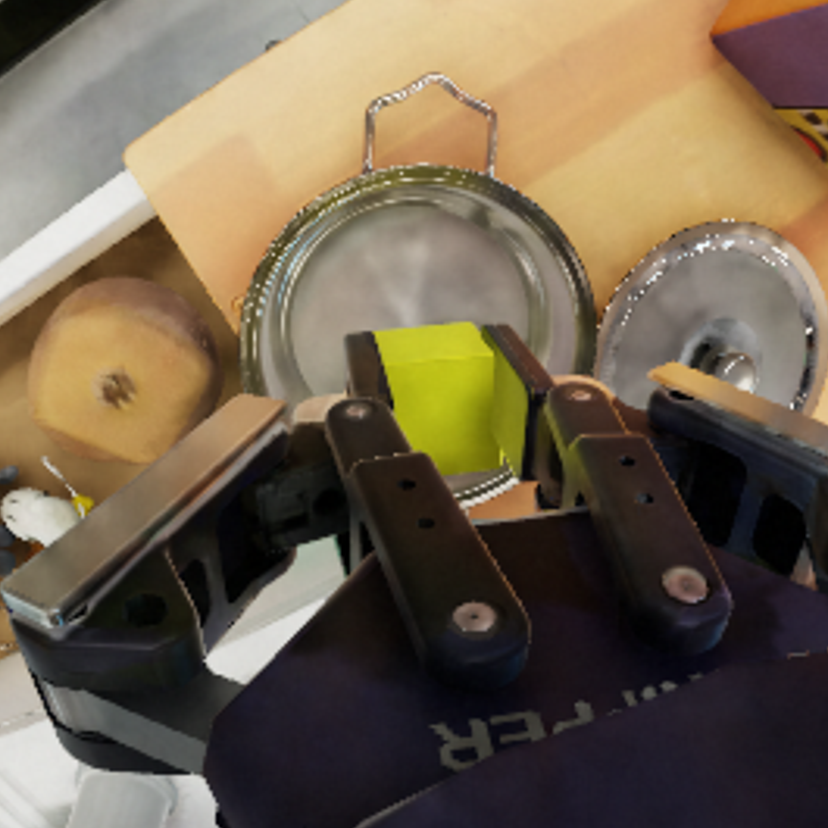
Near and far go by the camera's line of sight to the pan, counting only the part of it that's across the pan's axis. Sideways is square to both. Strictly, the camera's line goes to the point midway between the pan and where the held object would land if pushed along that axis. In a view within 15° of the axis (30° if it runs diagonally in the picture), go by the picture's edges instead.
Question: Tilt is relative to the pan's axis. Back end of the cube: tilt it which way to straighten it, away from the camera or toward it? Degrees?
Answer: Toward the camera, 4°
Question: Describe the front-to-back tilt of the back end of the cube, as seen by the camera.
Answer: Leaning away from the camera
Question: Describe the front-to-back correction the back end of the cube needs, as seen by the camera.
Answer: Leaning toward the camera
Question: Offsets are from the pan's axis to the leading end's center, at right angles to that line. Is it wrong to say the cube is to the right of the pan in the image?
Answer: Yes
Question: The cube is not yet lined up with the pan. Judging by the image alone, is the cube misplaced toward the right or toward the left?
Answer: Toward the left
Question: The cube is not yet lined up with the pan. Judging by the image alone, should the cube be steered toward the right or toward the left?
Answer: Toward the right
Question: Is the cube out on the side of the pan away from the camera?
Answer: Yes
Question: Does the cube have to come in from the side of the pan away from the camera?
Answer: Yes
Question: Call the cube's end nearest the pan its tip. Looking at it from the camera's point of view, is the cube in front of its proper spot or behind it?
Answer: behind
